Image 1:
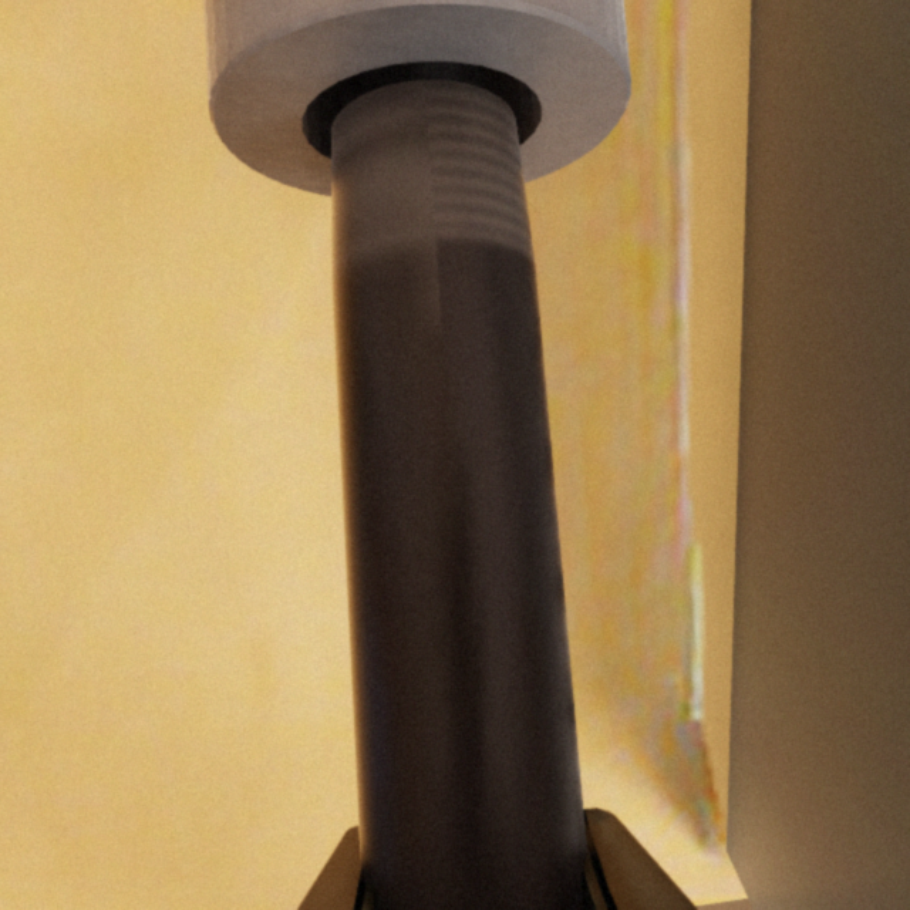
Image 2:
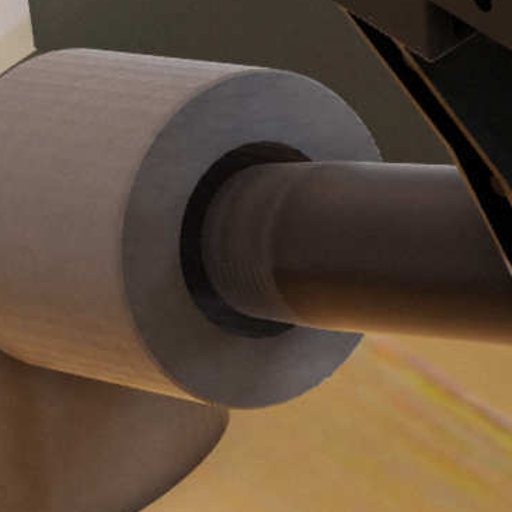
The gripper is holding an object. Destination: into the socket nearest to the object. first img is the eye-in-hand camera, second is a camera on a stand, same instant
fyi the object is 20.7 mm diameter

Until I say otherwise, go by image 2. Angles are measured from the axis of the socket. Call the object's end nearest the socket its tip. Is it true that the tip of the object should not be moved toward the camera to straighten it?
No
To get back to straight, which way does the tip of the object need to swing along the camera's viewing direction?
Toward the camera
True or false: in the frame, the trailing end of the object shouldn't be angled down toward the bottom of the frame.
False
